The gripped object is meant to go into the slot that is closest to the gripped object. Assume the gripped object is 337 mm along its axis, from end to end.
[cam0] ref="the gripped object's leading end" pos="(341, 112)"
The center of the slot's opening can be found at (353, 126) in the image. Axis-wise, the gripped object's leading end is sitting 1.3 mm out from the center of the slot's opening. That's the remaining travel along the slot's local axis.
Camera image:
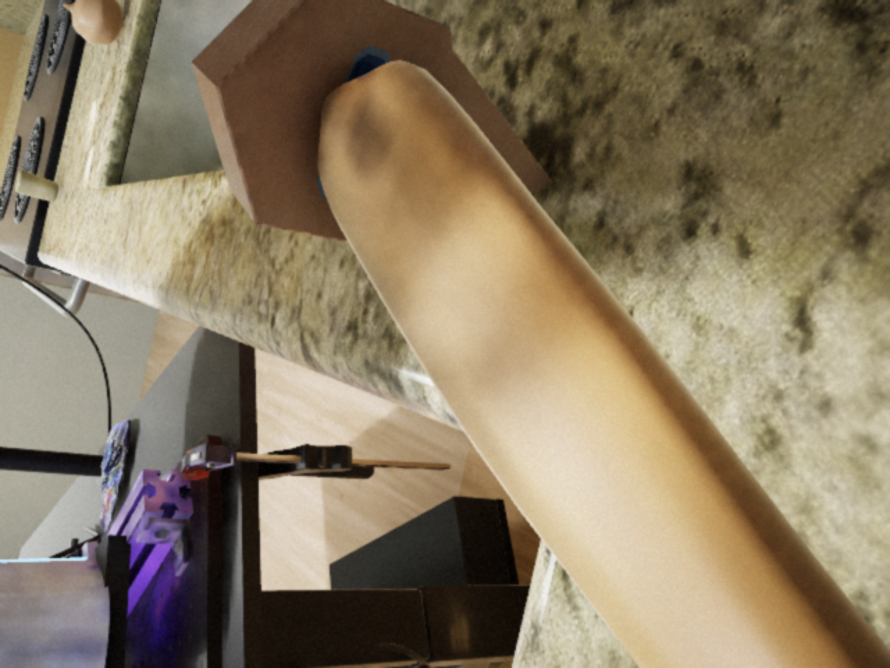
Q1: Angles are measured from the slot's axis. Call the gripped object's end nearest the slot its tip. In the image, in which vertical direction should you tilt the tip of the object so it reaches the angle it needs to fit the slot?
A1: Down
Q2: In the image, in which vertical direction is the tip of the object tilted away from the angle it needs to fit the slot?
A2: Up
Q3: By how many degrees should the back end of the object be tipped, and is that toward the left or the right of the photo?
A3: 7°, toward the right.
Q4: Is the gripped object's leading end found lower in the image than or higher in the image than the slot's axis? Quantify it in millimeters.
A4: 4 mm higher
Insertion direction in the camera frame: [-0.44, -0.46, 0.77]
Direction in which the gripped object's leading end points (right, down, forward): [-0.33, -0.55, 0.77]
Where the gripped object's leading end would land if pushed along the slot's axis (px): (339, 111)
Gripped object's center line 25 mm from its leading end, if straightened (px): (384, 142)
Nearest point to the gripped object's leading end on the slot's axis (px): (355, 127)
